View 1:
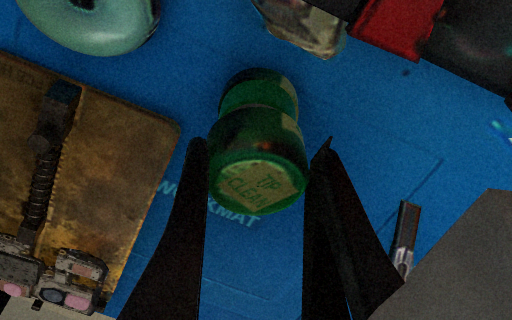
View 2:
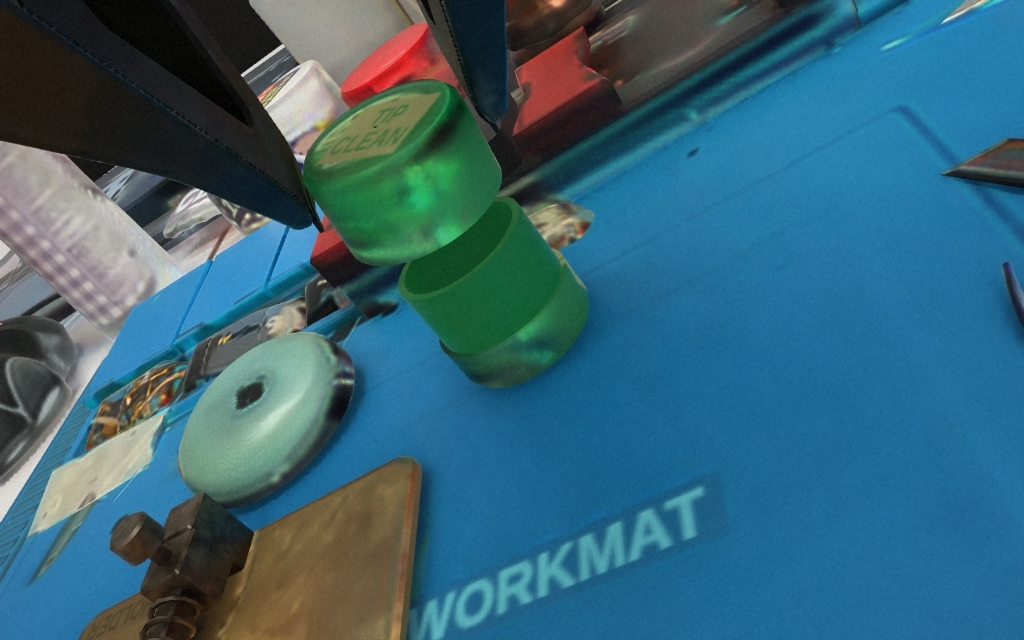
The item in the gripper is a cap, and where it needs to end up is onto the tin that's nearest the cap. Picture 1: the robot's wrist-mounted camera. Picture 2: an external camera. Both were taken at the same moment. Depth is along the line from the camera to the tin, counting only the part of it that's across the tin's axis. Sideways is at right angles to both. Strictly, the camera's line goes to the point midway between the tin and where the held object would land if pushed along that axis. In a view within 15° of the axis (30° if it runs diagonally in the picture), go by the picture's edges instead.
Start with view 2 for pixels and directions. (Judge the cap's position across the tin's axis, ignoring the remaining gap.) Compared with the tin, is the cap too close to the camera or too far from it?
Too far

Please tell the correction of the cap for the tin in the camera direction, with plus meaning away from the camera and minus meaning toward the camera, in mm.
-2 mm

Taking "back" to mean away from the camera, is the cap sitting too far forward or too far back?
too far back

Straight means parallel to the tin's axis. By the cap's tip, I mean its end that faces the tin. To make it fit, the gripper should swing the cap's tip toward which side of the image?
Right

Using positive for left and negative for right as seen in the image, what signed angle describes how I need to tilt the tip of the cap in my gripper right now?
-6.7°

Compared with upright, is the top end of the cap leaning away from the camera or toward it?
toward
